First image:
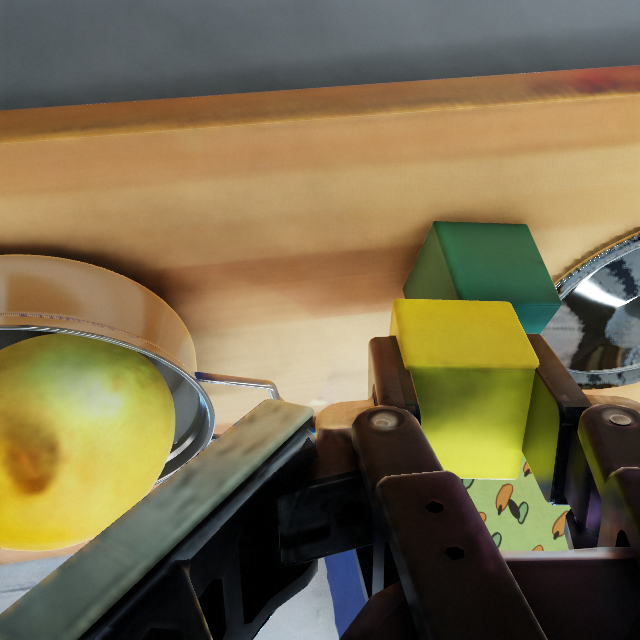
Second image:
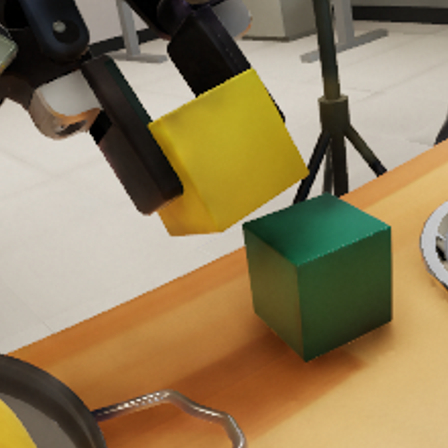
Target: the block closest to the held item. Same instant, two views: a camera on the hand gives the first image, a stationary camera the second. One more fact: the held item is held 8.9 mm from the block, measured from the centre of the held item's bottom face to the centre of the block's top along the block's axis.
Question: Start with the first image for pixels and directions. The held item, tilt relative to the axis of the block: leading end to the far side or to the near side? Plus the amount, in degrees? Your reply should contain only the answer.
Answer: far side, 24.0°
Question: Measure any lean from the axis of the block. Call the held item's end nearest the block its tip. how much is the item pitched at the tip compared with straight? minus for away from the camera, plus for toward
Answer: -24.0°
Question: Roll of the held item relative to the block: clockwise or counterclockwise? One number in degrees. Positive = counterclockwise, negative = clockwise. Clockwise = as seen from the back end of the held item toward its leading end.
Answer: 8.4
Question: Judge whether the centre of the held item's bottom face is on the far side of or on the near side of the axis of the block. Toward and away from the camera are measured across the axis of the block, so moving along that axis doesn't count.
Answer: near side
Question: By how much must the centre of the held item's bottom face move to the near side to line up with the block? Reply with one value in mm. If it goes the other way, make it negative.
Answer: -14.7
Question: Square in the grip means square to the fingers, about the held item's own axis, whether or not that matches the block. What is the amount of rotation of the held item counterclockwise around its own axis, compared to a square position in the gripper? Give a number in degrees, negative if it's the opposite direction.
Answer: -2.9
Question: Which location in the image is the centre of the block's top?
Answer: (491, 337)
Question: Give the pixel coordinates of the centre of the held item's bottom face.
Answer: (443, 352)
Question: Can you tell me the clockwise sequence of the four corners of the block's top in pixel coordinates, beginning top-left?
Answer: (461, 302), (565, 303), (516, 368), (423, 369)
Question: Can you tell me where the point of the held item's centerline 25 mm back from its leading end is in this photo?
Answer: (461, 415)
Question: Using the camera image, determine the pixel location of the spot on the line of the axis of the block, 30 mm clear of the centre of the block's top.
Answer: (527, 436)
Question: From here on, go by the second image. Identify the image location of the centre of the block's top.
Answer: (314, 224)
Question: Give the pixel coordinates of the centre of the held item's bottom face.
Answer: (237, 207)
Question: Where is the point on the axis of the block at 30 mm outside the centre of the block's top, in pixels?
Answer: (303, 113)
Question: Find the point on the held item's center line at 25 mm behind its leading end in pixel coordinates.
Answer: (190, 119)
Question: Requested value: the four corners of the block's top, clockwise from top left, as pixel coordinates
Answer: (239, 222), (328, 190), (394, 225), (297, 266)
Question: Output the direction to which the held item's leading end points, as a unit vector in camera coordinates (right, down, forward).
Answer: [0.48, 0.88, 0.00]
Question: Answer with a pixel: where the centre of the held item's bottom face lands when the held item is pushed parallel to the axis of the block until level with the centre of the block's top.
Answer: (242, 239)
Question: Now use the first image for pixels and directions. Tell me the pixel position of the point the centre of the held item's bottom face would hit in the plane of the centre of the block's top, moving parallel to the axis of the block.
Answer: (435, 324)
